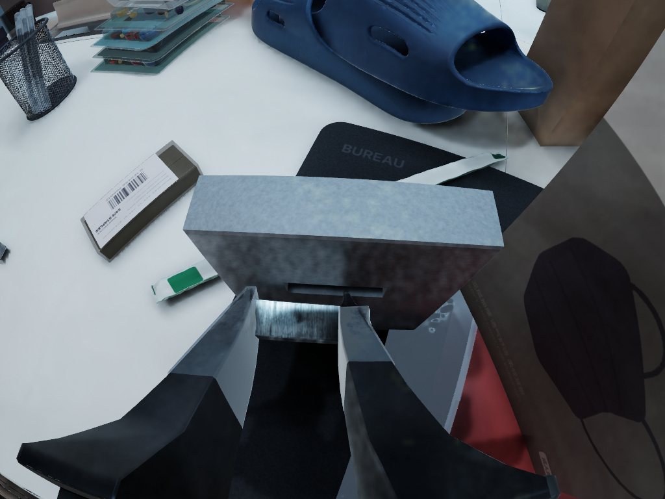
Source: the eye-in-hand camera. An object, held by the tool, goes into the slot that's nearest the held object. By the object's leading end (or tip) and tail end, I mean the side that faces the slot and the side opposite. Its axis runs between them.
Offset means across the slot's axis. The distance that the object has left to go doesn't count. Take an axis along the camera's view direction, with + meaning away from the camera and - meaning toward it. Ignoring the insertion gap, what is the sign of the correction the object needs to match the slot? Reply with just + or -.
-

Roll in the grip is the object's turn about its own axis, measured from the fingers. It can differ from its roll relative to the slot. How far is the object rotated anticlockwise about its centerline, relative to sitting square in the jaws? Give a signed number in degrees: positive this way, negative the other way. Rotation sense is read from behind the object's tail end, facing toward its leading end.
-9

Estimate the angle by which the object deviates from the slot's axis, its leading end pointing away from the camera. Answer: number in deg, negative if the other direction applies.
1

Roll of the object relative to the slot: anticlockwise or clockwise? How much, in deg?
clockwise, 9°

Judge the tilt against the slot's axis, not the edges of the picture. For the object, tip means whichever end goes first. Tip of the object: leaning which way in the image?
Left

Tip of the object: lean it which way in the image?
Right
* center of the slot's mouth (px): (335, 290)
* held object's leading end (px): (295, 304)
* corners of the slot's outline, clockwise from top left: (283, 282), (387, 288), (382, 297), (287, 292)
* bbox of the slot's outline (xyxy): [283, 282, 387, 297]
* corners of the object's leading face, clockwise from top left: (252, 298), (340, 304), (336, 309), (253, 303)
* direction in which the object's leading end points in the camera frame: [0.01, -0.89, 0.45]
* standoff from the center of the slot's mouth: 5.0 mm
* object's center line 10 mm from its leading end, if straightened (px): (293, 332)
